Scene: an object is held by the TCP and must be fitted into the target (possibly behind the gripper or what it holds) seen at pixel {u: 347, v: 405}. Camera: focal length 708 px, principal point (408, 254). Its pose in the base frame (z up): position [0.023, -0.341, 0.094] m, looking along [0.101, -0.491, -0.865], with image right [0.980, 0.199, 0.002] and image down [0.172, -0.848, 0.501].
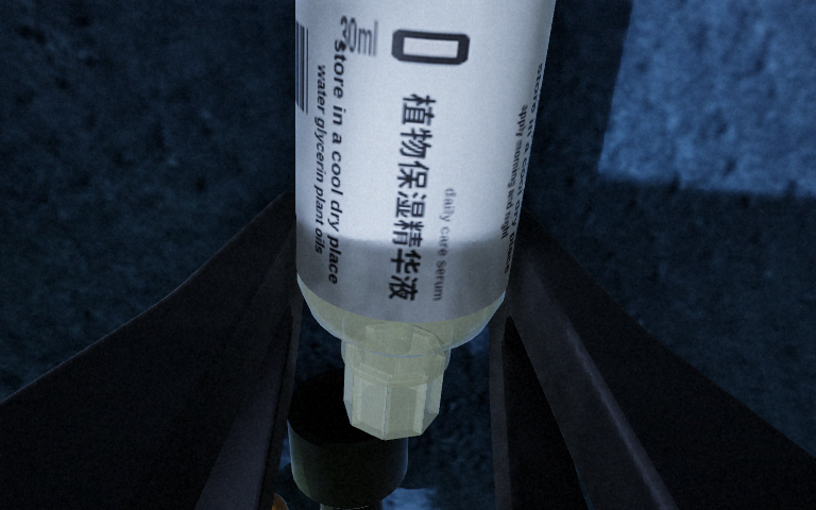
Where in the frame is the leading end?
(390, 406)
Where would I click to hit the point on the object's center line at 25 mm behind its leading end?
(403, 257)
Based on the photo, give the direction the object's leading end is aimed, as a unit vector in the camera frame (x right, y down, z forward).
[-0.07, 0.87, 0.48]
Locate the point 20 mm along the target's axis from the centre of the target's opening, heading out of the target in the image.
(343, 292)
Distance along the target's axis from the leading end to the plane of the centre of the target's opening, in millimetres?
1.5 mm
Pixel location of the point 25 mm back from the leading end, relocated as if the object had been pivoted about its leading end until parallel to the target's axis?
(390, 257)
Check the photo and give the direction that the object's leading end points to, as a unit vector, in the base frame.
[0.13, -0.99, 0.02]
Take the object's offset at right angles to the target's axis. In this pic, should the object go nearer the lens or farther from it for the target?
Farther
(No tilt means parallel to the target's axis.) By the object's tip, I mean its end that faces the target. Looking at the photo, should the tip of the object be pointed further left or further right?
It should be pointed further right.
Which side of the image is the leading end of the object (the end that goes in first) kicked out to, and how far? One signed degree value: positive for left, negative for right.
4°
